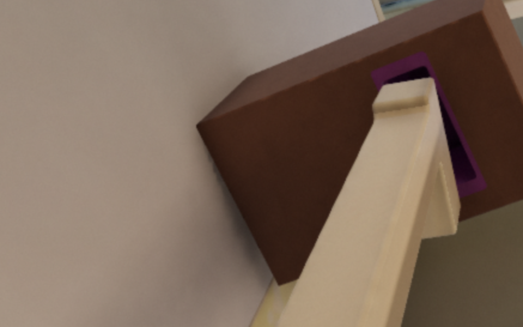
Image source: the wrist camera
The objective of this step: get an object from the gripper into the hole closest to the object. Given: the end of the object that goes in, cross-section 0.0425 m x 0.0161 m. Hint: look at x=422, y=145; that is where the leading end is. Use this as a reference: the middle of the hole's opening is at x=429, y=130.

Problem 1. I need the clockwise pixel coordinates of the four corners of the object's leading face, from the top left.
x=381, y=83, x=433, y=75, x=461, y=205, x=410, y=213

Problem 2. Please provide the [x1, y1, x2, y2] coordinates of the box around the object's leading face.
[381, 75, 461, 213]

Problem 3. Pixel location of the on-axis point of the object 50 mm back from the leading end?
x=393, y=240

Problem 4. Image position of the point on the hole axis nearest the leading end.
x=417, y=165

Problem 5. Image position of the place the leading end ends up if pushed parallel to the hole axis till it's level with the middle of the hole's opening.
x=433, y=112

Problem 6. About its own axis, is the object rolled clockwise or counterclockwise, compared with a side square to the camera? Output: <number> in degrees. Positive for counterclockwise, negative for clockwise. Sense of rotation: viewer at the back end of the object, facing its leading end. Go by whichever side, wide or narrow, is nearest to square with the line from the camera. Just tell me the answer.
27

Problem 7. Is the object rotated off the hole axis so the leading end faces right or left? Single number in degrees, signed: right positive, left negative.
-1

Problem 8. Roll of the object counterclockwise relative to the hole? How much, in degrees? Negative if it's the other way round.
-13

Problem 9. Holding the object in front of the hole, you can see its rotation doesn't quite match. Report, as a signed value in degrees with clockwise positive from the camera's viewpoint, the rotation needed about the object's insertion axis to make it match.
-13 degrees

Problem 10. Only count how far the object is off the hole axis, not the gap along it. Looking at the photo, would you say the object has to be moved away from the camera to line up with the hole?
Yes

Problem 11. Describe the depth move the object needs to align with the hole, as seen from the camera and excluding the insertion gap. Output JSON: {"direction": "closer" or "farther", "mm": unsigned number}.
{"direction": "farther", "mm": 6.6}

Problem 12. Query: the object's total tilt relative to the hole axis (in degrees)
1°
